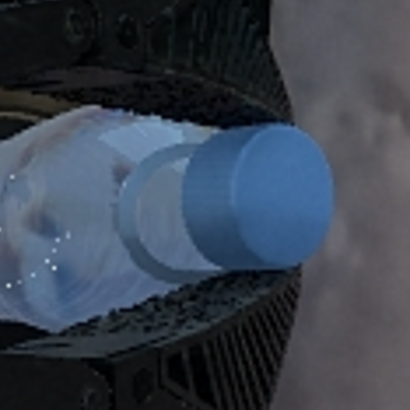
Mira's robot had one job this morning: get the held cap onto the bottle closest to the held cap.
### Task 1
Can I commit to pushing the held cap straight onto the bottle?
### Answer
No. Swing the held cap's tail end 18° toward the camera, pivoting on its leading end. Move the held cap 2.1 mm down in the image and 2.5 mm toward the camera. Then guide it straight on.

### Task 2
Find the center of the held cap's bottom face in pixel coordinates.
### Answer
x=238, y=199

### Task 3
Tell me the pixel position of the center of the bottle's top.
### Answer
x=213, y=211

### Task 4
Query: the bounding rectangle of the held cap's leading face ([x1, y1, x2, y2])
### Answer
[180, 128, 289, 270]

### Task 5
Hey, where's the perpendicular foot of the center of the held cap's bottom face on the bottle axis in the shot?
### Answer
x=228, y=210

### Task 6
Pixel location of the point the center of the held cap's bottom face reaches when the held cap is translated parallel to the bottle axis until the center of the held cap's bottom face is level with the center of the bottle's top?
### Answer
x=223, y=200

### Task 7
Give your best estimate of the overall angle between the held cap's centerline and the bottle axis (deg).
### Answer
18°
